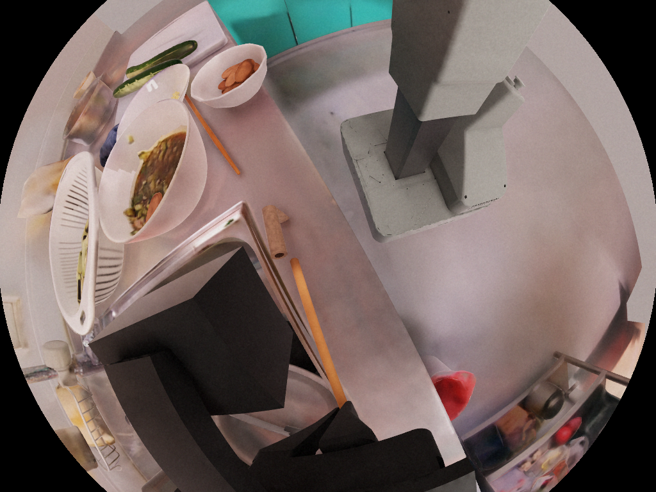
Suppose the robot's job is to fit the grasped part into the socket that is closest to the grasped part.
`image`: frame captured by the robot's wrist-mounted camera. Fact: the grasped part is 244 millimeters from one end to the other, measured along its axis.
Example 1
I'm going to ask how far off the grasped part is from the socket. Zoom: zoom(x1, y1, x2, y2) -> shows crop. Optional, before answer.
zoom(230, 200, 330, 300)
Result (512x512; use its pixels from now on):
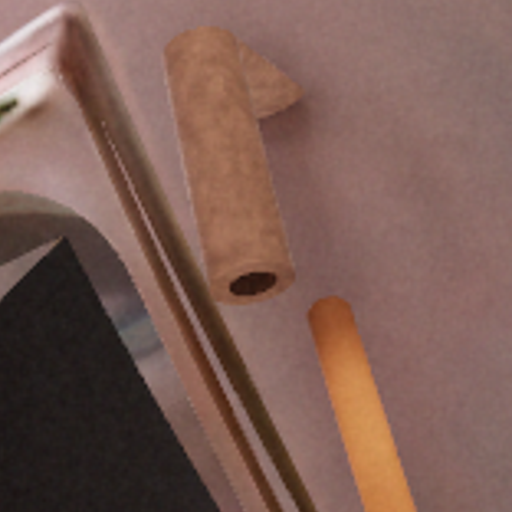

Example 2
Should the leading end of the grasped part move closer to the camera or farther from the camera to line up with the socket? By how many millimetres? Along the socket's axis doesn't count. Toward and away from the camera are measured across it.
Farther, 2.7 mm

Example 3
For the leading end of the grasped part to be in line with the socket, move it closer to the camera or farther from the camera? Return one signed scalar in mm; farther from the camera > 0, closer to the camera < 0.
2.7

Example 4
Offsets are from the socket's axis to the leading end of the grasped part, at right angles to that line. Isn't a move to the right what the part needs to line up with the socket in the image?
No

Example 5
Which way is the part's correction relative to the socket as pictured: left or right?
Left

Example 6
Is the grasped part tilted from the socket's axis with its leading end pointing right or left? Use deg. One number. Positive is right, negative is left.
-1

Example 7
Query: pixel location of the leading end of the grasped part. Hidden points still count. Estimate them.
(326, 304)

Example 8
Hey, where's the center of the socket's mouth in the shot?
(253, 283)

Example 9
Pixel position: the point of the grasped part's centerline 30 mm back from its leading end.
(383, 487)

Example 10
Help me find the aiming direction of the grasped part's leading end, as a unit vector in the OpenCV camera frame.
[-0.32, -0.85, 0.42]

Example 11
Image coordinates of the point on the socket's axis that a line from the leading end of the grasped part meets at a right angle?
(263, 328)

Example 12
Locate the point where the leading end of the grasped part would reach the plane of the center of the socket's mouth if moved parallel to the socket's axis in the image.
(314, 260)
